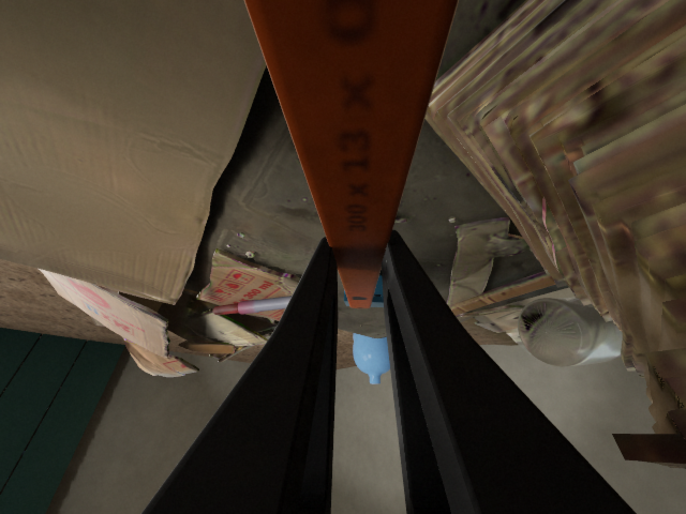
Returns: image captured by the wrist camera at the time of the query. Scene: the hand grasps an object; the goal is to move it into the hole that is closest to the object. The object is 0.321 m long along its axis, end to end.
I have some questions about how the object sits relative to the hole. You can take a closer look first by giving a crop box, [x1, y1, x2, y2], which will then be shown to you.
[290, 250, 400, 360]
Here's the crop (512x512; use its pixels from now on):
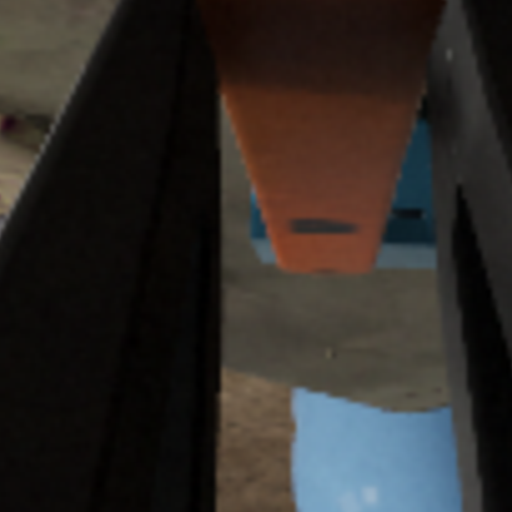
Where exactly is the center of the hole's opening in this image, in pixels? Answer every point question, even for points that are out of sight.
[378, 212]
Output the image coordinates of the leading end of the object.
[326, 272]
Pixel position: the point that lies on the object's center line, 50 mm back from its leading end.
[324, 226]
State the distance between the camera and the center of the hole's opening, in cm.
19.4 cm
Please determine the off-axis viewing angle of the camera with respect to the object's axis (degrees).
6 degrees
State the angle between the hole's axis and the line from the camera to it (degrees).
9 degrees
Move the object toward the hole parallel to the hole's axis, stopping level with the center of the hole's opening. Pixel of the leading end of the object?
[326, 273]
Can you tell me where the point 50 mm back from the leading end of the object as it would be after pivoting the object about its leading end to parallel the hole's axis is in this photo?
[322, 231]
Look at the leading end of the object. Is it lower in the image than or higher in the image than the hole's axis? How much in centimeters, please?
lower, 1.0 cm
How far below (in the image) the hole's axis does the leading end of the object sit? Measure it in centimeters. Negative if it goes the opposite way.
1.0
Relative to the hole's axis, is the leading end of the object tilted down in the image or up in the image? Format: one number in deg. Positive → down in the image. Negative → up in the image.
1
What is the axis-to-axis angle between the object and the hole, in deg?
1 degree
